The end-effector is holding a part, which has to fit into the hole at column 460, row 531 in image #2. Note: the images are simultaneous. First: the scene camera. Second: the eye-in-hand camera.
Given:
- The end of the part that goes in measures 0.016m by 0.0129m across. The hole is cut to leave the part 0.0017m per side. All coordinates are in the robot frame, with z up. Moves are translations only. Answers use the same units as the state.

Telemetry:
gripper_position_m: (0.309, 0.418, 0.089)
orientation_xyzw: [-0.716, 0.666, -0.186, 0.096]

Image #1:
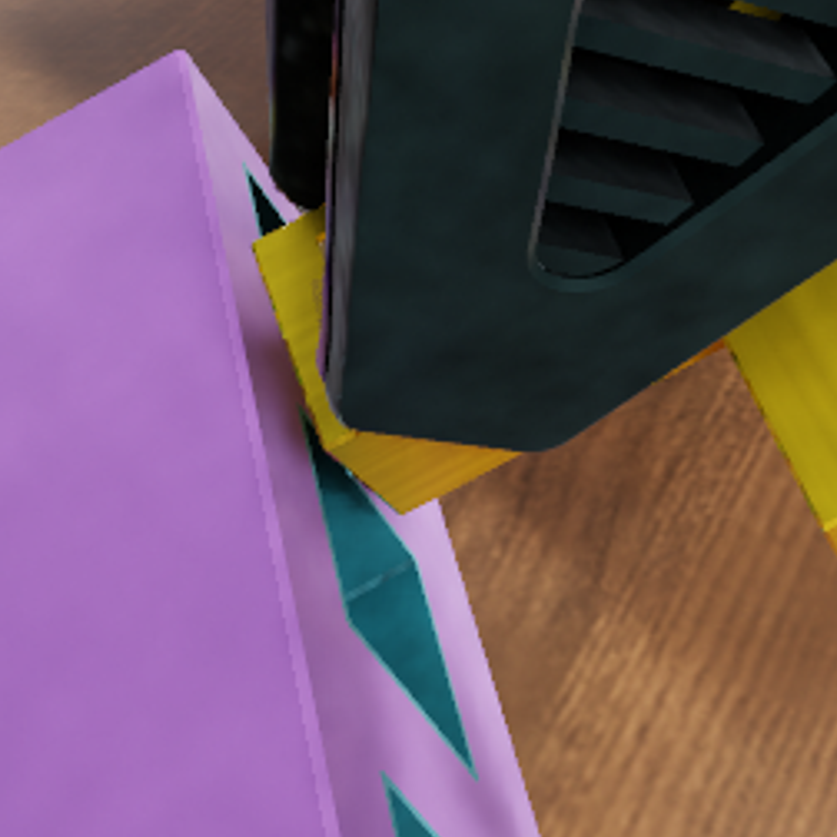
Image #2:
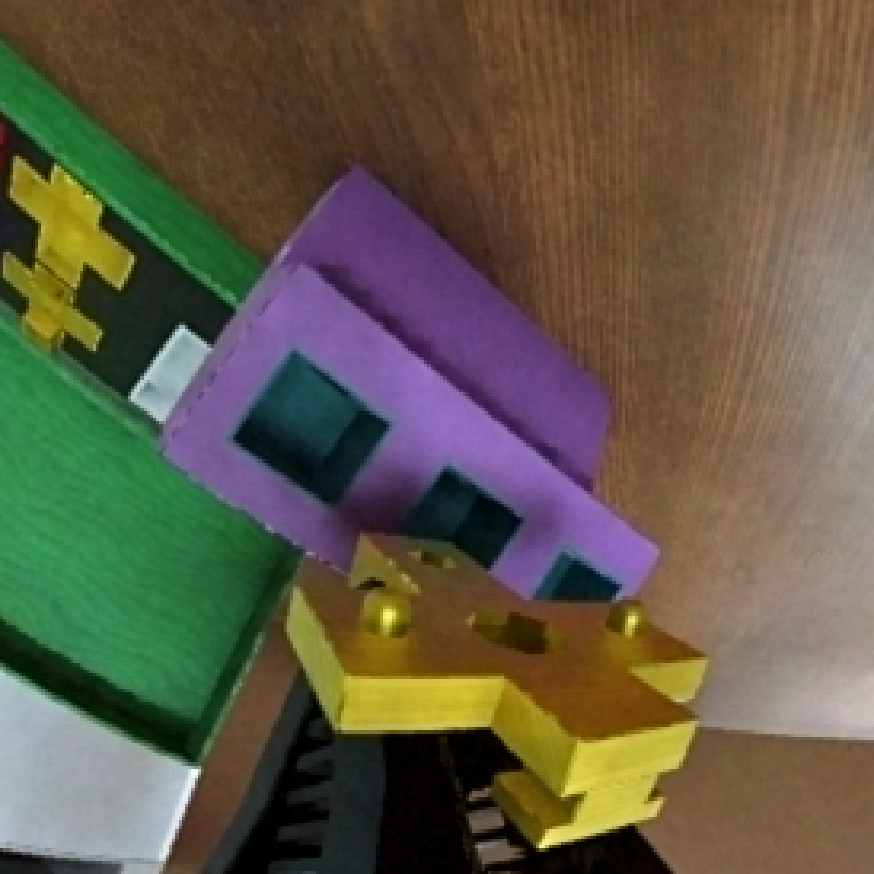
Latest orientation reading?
[-0.716, 0.666, -0.186, 0.096]
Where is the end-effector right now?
(0.309, 0.418, 0.089)
